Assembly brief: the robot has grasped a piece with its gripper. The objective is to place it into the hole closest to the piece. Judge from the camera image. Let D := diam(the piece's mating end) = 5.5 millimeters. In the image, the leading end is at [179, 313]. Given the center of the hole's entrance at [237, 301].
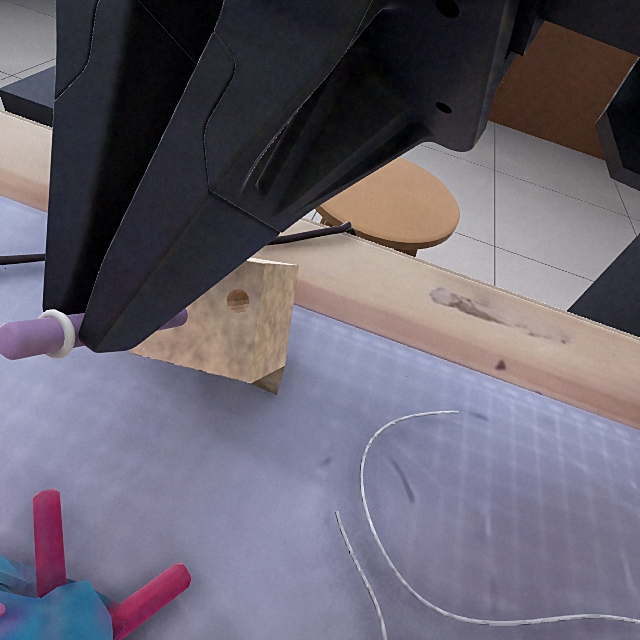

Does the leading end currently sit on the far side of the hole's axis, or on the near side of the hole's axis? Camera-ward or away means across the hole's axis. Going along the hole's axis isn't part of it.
far side

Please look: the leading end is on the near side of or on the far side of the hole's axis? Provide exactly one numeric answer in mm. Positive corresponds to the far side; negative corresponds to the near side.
1.2

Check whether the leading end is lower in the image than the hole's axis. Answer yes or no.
yes

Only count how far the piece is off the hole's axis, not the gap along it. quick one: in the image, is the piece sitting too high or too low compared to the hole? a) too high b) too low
b

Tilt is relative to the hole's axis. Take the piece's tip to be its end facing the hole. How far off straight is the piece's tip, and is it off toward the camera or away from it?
2°, toward the camera

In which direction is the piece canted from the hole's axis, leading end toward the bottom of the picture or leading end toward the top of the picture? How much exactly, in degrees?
up, 1°
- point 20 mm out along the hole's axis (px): [198, 306]
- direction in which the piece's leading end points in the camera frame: [0.33, -0.12, 0.94]
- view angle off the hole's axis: 28°

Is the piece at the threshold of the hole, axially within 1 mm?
no
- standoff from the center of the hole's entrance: 26.2 mm
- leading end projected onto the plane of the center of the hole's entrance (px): [234, 306]
